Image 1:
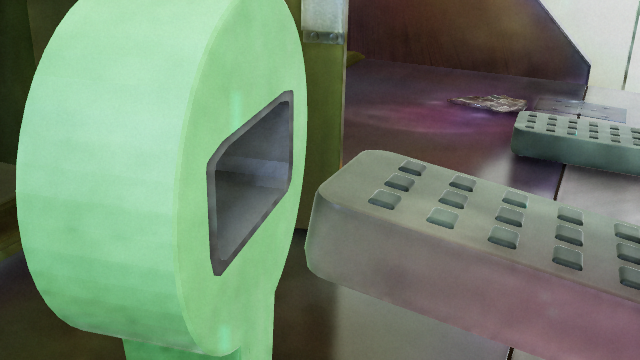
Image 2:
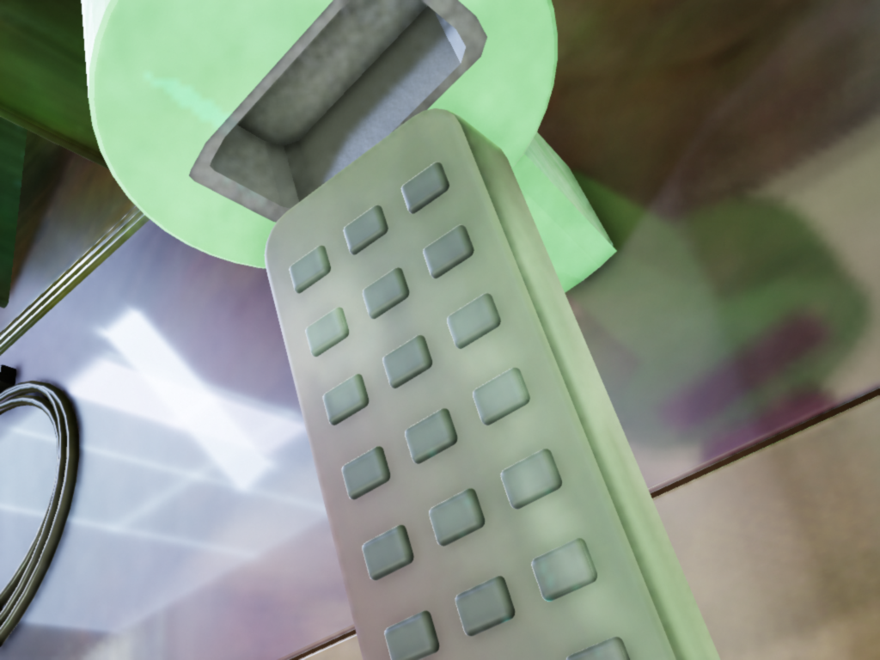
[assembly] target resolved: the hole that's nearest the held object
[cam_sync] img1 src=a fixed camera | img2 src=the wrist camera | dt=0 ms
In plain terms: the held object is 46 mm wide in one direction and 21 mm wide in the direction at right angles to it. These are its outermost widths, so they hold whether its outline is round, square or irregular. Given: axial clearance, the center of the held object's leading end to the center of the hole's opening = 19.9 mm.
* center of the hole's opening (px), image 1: [257, 172]
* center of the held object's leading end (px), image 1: [333, 200]
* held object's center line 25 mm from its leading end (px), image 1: [431, 232]
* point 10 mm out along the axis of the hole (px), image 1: [295, 177]
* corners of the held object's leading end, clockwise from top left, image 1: [311, 189], [365, 146], [351, 209], [296, 264]
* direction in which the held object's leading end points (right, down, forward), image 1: [-0.92, -0.29, 0.27]
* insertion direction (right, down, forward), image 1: [-0.96, -0.12, 0.23]
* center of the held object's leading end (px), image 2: [377, 183]
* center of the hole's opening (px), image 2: [338, 105]
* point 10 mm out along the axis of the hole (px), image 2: [349, 137]
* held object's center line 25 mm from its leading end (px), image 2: [414, 294]
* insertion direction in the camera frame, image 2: [-0.28, -0.74, 0.61]
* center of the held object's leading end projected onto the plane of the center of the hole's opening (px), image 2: [353, 118]
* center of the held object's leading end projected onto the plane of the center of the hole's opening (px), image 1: [257, 190]
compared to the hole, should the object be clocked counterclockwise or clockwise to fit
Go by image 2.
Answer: counterclockwise
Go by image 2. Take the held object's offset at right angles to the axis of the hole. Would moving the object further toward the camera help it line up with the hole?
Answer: Yes
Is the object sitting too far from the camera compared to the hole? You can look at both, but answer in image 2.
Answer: Yes
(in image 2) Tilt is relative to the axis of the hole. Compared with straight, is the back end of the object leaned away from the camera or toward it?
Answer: Away from the camera
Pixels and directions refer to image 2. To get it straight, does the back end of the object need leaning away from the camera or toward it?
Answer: Toward the camera
